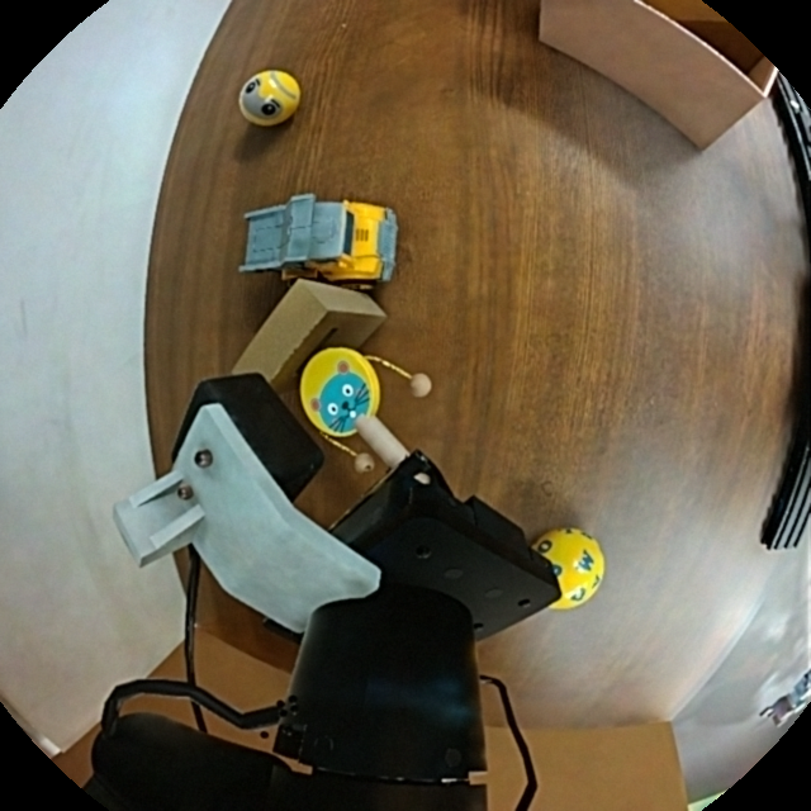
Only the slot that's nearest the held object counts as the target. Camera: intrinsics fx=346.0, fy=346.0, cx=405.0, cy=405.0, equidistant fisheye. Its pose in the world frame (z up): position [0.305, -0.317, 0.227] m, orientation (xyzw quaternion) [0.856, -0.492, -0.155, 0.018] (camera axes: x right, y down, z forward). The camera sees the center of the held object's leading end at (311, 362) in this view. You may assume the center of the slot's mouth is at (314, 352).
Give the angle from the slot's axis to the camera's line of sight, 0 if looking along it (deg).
72 degrees
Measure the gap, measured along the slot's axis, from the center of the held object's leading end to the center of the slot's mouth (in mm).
4 mm
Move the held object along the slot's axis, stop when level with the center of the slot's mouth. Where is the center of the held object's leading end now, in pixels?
(307, 357)
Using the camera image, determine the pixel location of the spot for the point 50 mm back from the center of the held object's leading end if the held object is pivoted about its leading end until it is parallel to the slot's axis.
(365, 424)
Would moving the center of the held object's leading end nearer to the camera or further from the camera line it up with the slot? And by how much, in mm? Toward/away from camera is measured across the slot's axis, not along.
Hard to tell from this view: probably between 6 mm nearer and 5 mm further. A closer look or another angle would help.
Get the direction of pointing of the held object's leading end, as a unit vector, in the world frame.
[0.23, 0.97, -0.12]
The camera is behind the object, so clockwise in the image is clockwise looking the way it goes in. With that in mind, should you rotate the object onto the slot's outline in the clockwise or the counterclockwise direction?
Rotate it in the clockwise direction.
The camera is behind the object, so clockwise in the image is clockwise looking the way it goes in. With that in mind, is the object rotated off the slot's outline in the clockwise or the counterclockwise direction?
It's rotated off in the counterclockwise direction.
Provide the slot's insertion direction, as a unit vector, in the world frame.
[0.30, 0.95, 0.00]
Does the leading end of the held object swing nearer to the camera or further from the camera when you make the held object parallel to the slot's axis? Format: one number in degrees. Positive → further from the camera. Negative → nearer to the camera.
-8
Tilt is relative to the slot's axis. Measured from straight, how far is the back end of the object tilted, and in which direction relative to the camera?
8°, toward the camera
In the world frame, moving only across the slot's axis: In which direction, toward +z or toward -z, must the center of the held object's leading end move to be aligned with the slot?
-z
